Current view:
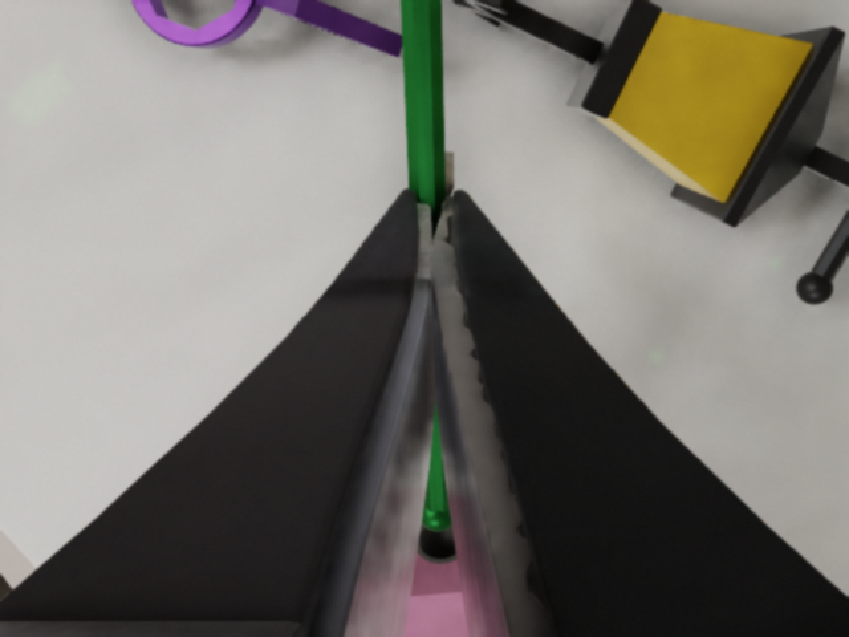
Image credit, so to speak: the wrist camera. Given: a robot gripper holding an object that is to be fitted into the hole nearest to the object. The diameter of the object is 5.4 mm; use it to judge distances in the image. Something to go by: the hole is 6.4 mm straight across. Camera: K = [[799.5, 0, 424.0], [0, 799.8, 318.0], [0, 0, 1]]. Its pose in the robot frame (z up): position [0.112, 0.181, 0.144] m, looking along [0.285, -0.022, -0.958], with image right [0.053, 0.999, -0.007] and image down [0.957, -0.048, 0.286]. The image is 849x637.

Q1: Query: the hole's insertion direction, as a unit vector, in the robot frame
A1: [0.94, -0.01, -0.35]

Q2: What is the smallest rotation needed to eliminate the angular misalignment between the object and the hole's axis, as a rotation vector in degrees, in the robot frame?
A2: [0, 10, 0]

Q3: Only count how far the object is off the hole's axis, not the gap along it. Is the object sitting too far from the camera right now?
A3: No

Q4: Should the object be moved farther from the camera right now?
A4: Yes

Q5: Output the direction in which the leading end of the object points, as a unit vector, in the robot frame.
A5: [0.98, -0.02, -0.19]

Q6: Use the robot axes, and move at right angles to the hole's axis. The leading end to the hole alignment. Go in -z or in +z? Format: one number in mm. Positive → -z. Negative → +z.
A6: 2.6

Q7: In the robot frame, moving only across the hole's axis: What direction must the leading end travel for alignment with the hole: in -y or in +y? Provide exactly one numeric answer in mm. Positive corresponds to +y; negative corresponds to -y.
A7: 0.2

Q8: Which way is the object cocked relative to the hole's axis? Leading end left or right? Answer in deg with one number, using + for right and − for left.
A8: 0

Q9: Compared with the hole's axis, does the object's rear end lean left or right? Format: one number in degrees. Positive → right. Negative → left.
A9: 0

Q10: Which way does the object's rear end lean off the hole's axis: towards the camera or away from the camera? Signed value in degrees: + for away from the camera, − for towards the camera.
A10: 10

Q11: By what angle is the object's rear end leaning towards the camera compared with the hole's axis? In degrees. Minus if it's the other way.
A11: -10

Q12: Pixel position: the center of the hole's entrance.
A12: x=440, y=540

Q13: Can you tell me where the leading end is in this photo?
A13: x=438, y=526

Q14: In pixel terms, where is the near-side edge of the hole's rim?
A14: x=441, y=558

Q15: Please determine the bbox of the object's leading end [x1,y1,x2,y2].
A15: [420, 514, 455, 538]

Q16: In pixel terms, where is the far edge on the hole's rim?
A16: x=440, y=522

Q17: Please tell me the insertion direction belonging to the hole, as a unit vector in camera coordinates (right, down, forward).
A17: [0.04, 0.80, 0.60]

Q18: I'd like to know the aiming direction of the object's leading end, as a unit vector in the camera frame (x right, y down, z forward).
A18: [0.03, 0.89, 0.46]

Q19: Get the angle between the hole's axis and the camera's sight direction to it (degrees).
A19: 37°

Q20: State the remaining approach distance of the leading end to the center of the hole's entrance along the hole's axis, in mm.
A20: 6.7 mm

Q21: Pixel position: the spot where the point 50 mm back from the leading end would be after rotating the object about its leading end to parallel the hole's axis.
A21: x=424, y=207

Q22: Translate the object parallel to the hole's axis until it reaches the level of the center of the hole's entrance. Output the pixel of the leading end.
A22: x=439, y=556

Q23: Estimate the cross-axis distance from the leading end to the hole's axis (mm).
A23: 2.8 mm
